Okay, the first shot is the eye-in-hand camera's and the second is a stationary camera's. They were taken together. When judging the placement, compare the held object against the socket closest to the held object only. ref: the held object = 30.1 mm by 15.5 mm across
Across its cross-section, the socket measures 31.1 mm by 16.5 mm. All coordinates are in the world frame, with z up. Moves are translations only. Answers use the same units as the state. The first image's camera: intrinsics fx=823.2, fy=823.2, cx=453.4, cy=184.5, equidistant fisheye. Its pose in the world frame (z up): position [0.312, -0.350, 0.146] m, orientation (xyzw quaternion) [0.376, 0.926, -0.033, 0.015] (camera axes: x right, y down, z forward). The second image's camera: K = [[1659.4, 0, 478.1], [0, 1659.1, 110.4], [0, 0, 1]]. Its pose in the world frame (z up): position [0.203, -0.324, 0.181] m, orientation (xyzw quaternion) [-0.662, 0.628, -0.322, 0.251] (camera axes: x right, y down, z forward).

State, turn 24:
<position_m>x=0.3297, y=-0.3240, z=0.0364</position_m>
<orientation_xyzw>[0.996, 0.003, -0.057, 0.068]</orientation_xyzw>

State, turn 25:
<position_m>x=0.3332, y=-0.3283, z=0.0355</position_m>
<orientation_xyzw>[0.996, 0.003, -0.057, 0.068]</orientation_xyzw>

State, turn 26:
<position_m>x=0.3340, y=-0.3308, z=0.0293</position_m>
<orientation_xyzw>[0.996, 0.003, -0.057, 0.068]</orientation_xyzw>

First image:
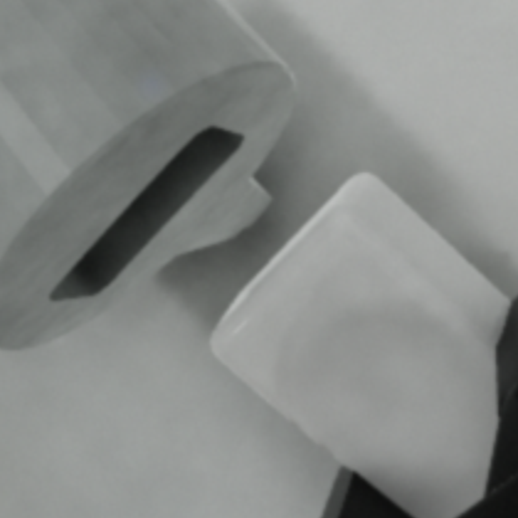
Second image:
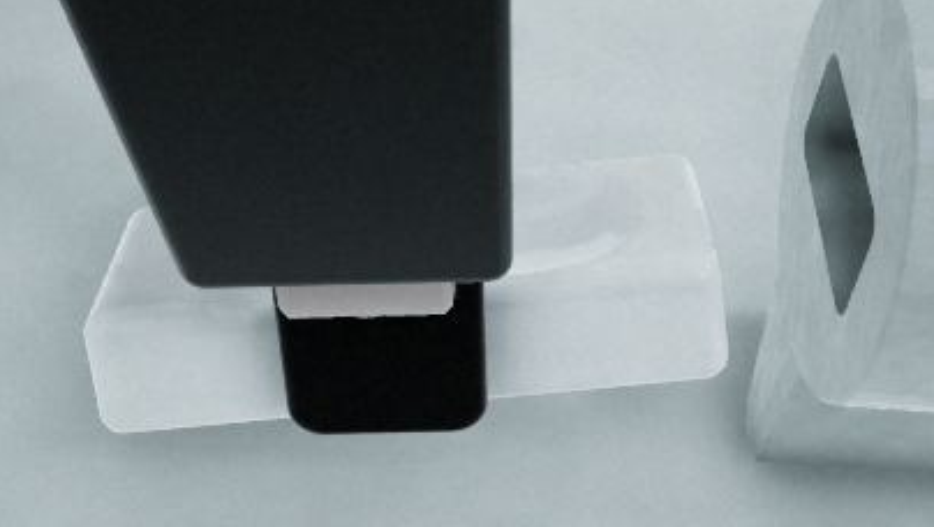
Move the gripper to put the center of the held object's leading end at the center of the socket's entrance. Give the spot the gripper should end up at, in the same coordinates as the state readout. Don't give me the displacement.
x=0.3422, y=-0.3452, z=0.0357
